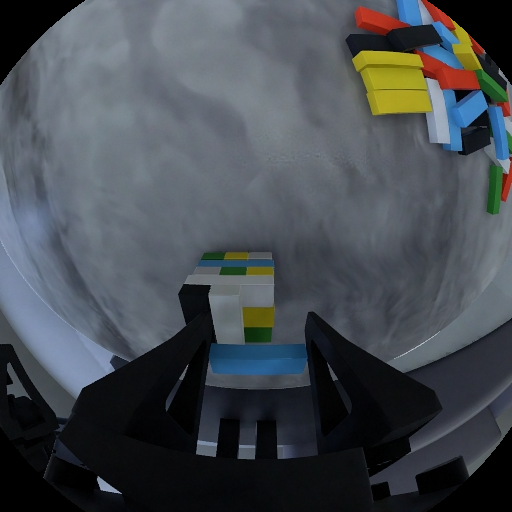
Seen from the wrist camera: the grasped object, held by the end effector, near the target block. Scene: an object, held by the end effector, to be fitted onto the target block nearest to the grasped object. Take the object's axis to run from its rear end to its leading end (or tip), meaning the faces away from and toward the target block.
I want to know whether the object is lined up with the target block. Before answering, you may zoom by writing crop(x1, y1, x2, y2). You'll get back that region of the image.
crop(190, 260, 340, 410)
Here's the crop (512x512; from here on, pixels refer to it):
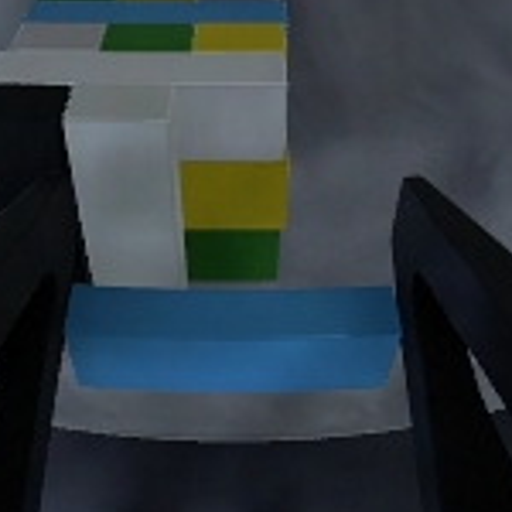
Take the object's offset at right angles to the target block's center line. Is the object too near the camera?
No
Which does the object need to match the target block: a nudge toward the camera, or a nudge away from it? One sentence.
It needs a nudge toward the camera.
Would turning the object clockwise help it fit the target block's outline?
No.
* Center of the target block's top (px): (234, 199)
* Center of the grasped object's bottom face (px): (232, 318)
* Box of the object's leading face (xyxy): [72, 282, 392, 341]
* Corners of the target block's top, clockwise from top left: (177, 165), (290, 163), (287, 231), (183, 232)
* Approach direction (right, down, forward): [0.02, -0.45, 0.89]
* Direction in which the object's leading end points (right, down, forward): [0.00, -0.45, 0.89]
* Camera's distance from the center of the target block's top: 13.1 cm
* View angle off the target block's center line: 44°
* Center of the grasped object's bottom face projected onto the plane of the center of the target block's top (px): (233, 231)
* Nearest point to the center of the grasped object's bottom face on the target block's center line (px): (234, 287)
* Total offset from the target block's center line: 8 mm
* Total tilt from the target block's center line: 1°
